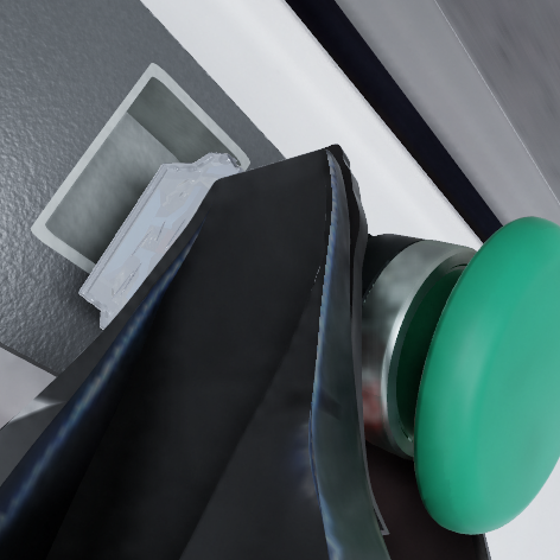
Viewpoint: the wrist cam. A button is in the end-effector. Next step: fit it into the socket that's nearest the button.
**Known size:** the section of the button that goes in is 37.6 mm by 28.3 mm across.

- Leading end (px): (170, 262)
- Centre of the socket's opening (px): (153, 191)
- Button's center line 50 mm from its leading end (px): (367, 327)
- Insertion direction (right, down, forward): [-0.62, -0.10, 0.78]
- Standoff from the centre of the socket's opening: 9.4 mm
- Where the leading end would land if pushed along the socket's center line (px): (148, 256)
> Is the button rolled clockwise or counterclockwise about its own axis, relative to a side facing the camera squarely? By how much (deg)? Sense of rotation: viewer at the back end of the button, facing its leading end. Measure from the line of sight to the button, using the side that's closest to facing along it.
Clockwise, 16 deg
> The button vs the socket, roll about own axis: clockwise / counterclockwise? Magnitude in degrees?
Counterclockwise, 1 deg
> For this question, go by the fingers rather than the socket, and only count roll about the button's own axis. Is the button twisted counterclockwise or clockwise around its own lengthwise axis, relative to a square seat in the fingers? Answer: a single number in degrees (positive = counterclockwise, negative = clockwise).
6
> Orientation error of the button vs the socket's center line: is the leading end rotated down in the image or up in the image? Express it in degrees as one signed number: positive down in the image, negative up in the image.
-3
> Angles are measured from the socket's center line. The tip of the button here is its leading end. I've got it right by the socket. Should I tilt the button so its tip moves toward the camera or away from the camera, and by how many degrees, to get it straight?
Tip away from the camera, 5°
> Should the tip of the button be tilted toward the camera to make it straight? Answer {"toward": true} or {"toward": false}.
{"toward": false}
